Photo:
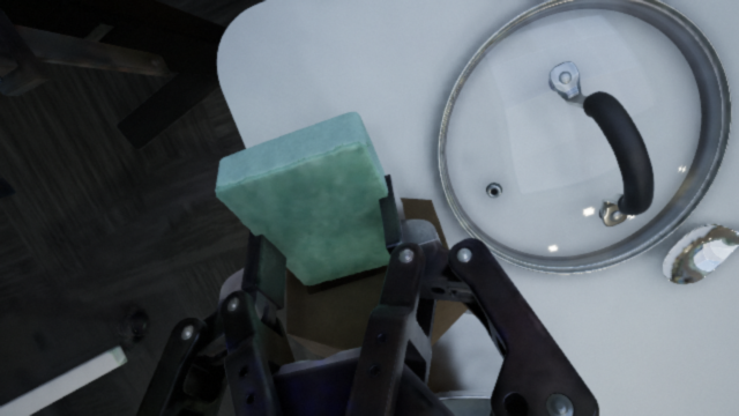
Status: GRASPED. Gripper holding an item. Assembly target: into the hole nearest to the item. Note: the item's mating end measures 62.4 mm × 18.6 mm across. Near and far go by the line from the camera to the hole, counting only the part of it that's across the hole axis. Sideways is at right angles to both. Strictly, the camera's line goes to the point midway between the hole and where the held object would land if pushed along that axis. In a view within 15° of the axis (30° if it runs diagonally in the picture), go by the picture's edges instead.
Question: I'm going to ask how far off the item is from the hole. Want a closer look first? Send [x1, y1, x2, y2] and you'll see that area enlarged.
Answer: [240, 40, 490, 290]
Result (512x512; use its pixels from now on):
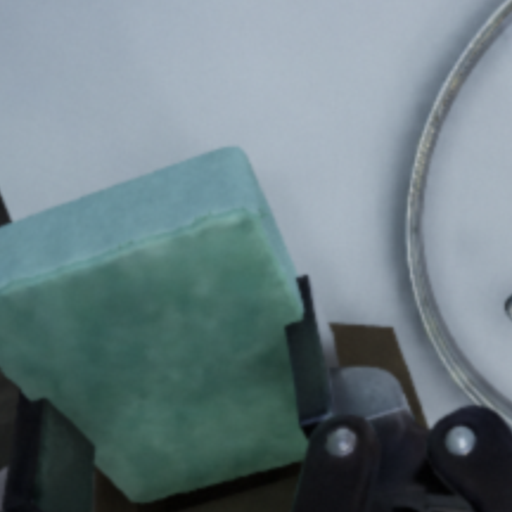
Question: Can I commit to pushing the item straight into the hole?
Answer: No. Twist the item 2.2 degrees counterclockwise, as seen from its tail end. Shift the item 1.6 mm to the near side. Then guide it straight in.
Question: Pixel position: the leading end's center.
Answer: (244, 450)
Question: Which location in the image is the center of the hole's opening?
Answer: (250, 455)
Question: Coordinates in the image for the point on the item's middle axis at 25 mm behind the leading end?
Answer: (208, 398)
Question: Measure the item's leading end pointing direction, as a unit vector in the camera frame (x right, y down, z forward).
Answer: [0.32, 0.59, 0.74]
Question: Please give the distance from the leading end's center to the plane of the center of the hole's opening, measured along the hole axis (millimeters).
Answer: 0.9
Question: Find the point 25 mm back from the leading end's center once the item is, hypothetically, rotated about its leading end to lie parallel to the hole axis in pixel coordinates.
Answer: (206, 396)
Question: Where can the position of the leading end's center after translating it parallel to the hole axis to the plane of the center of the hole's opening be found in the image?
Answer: (246, 452)
